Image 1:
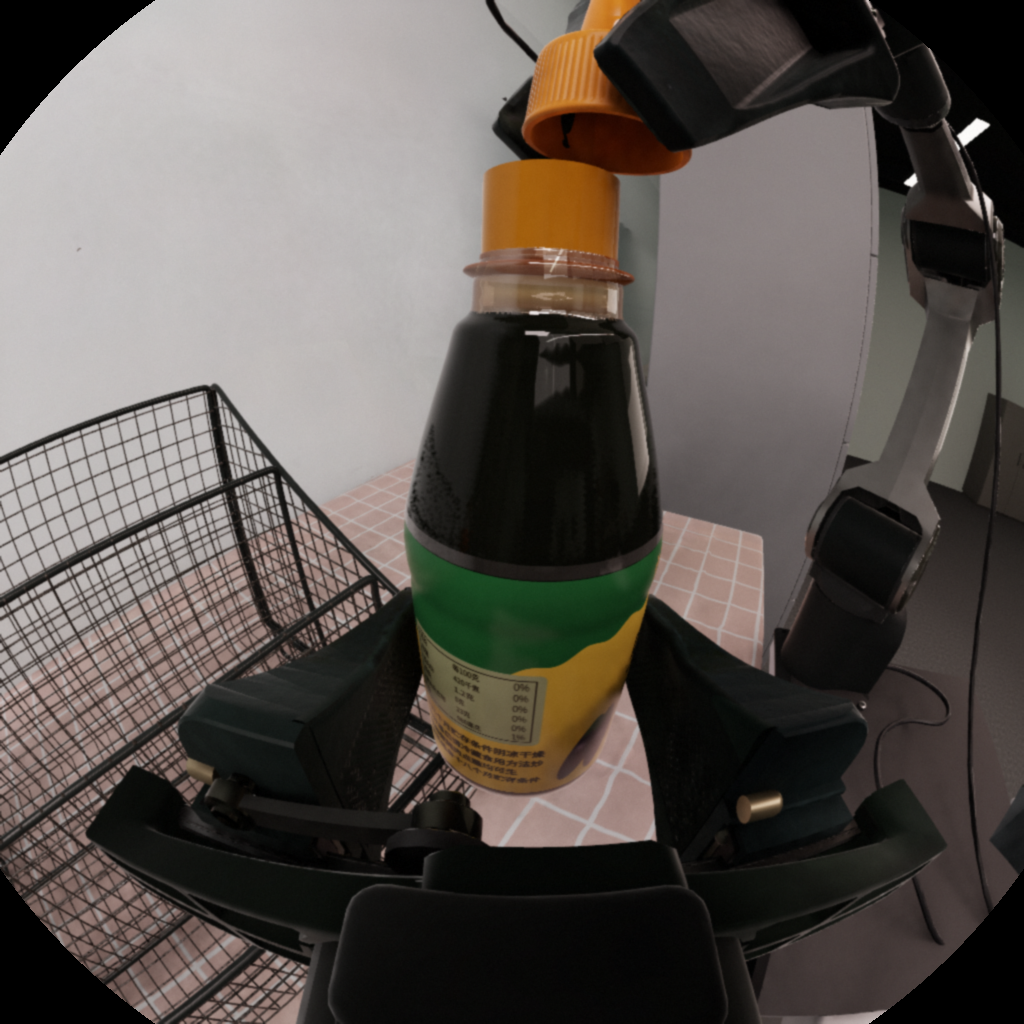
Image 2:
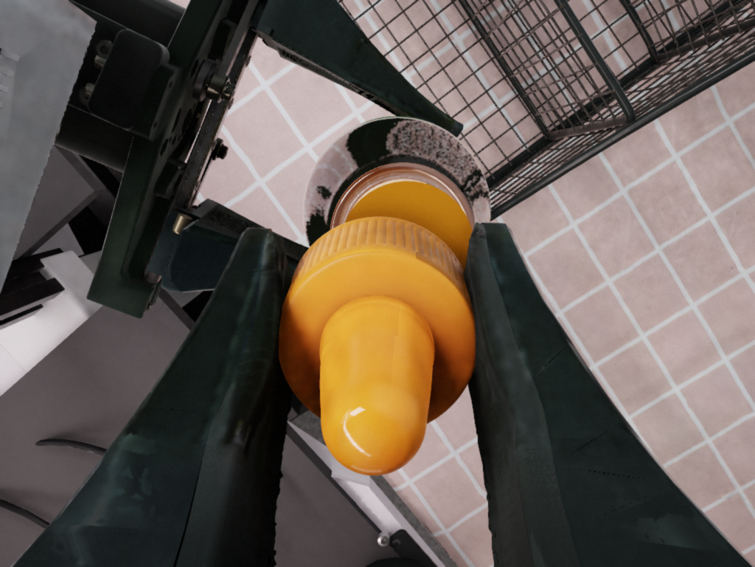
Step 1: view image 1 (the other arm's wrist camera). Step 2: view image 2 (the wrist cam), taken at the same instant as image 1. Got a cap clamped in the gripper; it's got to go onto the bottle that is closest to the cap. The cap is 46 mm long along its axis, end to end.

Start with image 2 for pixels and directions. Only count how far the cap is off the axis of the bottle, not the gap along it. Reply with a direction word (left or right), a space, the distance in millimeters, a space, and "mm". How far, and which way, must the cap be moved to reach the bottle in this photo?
right 5.1 mm
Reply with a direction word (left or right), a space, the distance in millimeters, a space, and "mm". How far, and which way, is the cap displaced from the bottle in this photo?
left 5.1 mm
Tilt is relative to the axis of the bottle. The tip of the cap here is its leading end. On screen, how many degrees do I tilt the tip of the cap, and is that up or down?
6°, down
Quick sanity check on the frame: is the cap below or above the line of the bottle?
Below
